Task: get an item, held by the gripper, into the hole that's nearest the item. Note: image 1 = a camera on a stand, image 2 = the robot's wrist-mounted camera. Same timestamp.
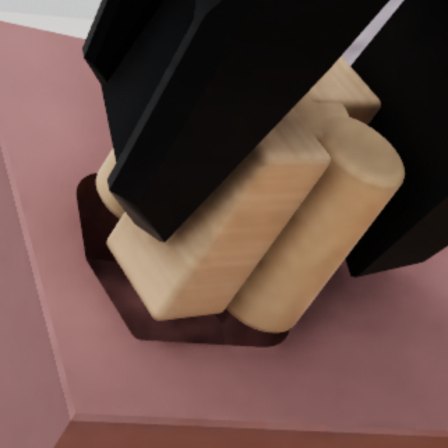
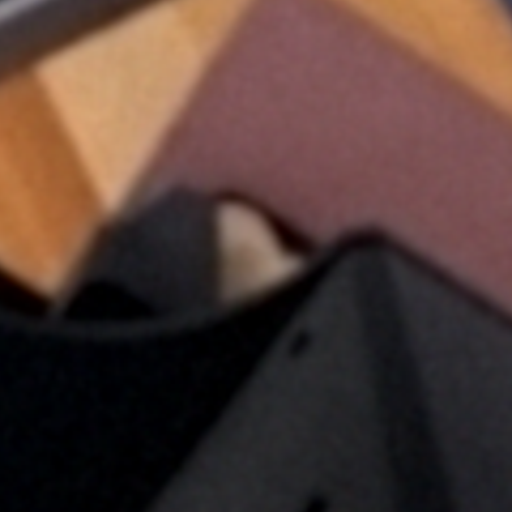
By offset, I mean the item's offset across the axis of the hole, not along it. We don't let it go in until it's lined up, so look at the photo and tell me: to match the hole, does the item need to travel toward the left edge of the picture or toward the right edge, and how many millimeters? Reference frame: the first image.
Toward the left edge, 0.6 mm
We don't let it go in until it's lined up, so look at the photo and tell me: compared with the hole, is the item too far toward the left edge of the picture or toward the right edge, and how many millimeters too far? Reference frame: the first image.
Toward the right edge, 0.6 mm
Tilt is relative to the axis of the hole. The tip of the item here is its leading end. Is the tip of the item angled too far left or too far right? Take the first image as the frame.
Too far left
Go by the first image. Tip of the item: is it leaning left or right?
Left.
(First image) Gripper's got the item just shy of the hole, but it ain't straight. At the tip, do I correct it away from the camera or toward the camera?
Away
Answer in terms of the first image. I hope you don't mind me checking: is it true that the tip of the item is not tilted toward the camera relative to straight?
No
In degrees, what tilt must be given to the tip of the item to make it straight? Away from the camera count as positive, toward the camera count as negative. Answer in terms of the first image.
+2.4°
